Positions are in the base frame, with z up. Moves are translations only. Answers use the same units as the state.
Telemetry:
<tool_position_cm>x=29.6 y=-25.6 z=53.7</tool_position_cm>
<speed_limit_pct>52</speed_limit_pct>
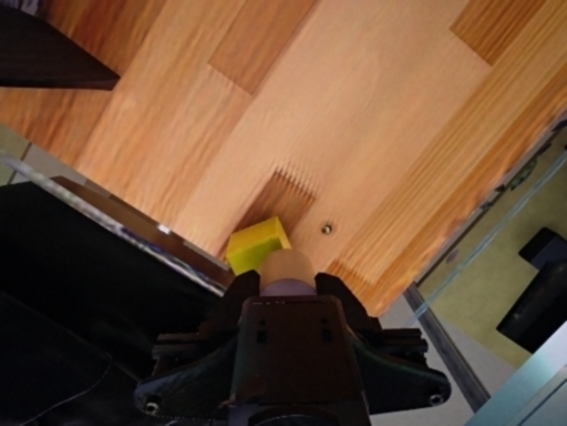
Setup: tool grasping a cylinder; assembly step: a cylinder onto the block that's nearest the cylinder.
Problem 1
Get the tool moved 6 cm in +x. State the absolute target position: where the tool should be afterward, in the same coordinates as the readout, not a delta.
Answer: x=35.6 y=-25.6 z=53.7

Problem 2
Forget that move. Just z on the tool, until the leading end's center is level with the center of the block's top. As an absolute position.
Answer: x=29.6 y=-25.6 z=53.1
